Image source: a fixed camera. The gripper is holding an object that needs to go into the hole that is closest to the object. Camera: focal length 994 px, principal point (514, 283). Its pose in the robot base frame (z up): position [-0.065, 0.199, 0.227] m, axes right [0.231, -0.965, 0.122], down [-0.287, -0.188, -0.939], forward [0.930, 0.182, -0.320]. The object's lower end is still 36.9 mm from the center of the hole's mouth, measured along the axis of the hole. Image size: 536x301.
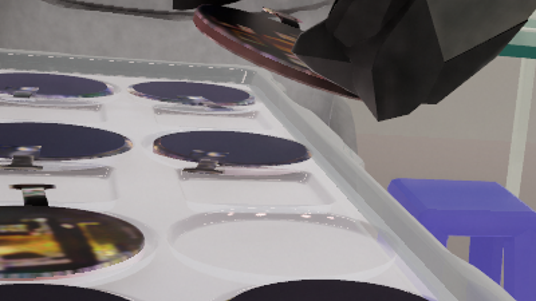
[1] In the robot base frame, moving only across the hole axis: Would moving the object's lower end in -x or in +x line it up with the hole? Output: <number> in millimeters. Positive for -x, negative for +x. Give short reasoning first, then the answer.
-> Move right ≈ -0.4 mm, along [0.42, -0.91, 0.00]
Move away from the camera ≈ -13.8 mm, along [0.91, 0.42, 0.00]
x: -0.4 × 0.42 + -13.8 × 0.91 = -12.7 mm
=> 12.7

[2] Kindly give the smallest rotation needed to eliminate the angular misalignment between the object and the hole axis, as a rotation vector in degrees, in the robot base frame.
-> [-16, -4, 0]

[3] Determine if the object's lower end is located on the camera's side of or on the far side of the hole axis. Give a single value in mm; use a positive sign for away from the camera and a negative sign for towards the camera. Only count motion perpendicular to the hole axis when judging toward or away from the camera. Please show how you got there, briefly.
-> Lower end at (296, 60), hole at (285, 238)
Gap along the axis ≈ 36.9 mm
Pushed straight in, it lands at (288, 220)
Its miss has a component of 17.6 px away from the camera
Scale that way ≈ 1.28 px/mm
Offset = 17.6 / 1.28 = 13.8 mm
=> 13.8

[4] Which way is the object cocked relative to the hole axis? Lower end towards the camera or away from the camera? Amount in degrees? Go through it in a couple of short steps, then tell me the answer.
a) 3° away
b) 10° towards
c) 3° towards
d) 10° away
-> If it were straight, the object would be seen about 83° from end-on
It's seen about 80° from end-on
Its tail end leans 83 - 80 = 3° towards the camera, so its lower end points away from the camera
=> a

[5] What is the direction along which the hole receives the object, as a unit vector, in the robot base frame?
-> [0.00, 0.00, -1.00]

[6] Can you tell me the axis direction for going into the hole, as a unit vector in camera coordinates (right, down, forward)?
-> [-0.12, 0.94, 0.32]
